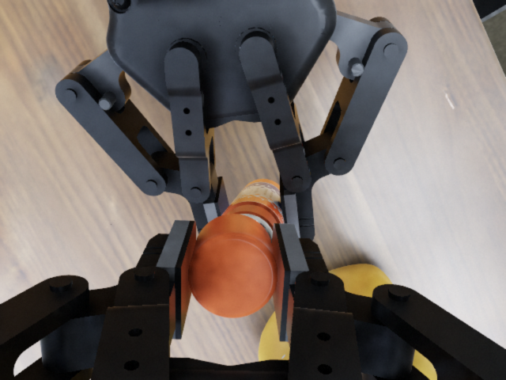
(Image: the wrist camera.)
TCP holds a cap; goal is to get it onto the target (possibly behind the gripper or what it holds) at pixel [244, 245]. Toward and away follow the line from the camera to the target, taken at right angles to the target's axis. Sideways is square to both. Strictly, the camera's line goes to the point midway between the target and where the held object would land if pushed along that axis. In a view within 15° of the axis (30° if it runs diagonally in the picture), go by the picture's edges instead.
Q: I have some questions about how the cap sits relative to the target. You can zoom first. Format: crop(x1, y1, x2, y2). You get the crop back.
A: crop(180, 190, 310, 320)
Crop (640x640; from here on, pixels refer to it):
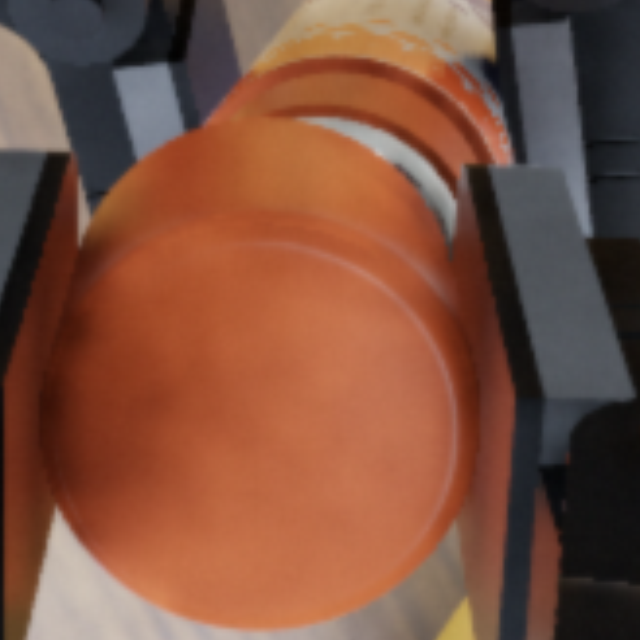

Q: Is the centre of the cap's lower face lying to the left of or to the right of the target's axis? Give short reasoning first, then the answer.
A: Leading end at (263, 303), target at (316, 271)
Gap along the axis ≈ 9.5 mm
Pushed straight on, it lands at (281, 269)
Its miss has a component of 32.3 px to the left
Scale that way ≈ 13.28 px/mm
Offset = 32.3 / 13.28 = 2.4 mm
=> left
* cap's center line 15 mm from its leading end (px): (262, 377)
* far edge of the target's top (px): (251, 401)
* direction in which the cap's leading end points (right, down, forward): [-0.03, -0.19, 0.98]
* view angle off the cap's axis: 19°
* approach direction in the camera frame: [0.10, -0.14, 0.99]
